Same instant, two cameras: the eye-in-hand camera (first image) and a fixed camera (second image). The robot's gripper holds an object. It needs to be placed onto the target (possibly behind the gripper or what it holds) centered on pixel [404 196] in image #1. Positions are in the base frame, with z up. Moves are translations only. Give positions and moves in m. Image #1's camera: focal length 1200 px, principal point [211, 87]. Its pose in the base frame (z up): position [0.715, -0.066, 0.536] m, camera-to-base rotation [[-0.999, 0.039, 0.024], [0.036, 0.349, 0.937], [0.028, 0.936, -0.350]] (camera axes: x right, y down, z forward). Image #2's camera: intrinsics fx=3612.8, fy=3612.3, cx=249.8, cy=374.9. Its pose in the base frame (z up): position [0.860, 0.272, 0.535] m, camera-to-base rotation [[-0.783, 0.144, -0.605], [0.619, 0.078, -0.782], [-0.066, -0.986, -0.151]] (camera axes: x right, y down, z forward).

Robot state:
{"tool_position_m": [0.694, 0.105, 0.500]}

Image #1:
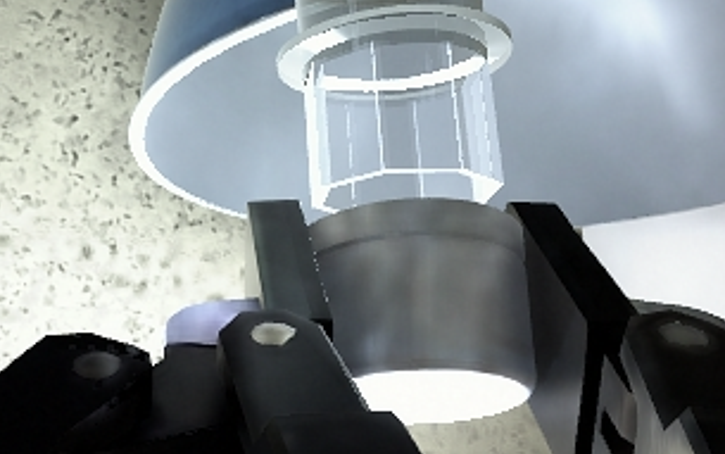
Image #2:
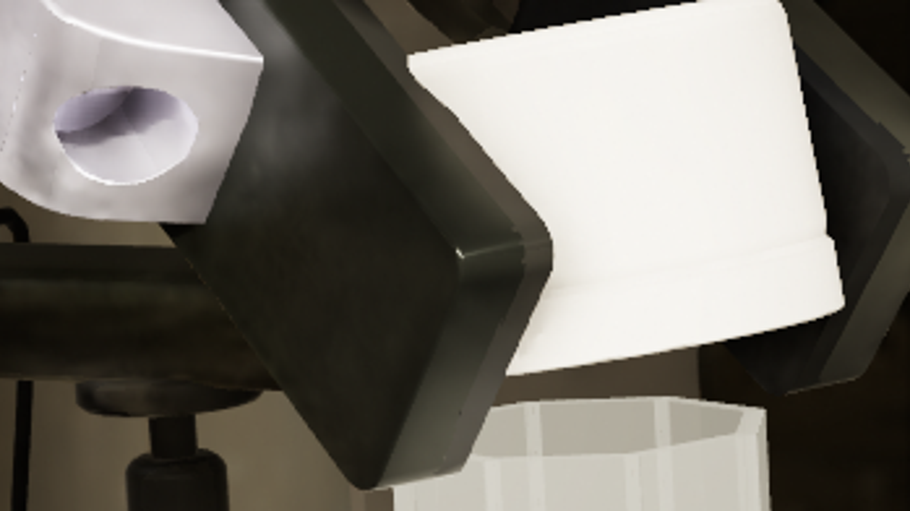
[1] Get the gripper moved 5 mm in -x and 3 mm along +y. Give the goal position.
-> [0.689, 0.108, 0.500]
